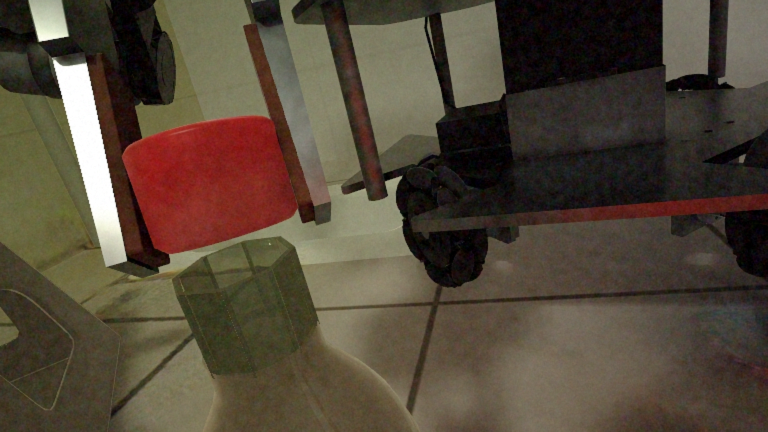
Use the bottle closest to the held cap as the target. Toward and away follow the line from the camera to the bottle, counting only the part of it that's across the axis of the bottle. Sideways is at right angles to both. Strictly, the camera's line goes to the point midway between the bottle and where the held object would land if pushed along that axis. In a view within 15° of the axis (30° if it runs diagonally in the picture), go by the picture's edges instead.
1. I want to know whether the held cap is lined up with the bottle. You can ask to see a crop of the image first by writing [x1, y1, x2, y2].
[120, 90, 360, 330]
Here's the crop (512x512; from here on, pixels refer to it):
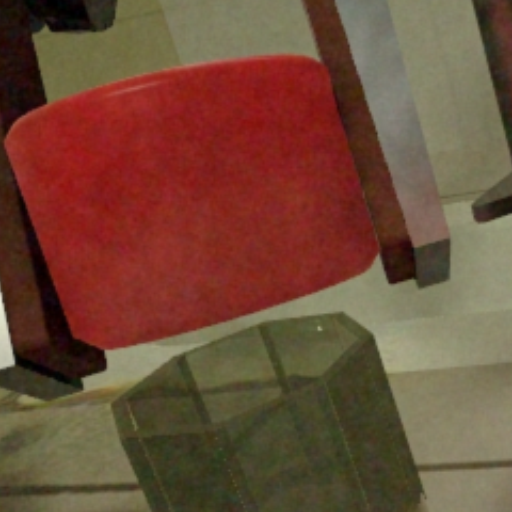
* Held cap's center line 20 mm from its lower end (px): [180, 118]
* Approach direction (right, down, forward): [0.22, 0.92, 0.33]
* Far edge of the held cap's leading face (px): [236, 296]
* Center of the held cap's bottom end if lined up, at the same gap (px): [228, 330]
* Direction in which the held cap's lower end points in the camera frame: [0.26, 0.96, 0.13]
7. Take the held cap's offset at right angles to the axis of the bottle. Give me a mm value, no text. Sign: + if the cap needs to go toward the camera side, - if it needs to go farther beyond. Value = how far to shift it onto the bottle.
7.1
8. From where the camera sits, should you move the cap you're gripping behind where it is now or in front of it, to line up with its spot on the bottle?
In front
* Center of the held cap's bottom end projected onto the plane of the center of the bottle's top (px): [255, 340]
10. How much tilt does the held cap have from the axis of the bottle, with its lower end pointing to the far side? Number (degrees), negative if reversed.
-11
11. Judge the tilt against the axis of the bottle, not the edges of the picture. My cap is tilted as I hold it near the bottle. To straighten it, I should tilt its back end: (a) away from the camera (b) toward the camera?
b
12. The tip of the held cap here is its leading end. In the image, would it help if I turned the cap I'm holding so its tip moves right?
Yes
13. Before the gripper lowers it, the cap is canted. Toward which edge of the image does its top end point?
Right
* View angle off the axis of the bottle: 71°
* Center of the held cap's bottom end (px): [242, 304]
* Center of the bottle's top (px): [243, 368]
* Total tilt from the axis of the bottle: 12°
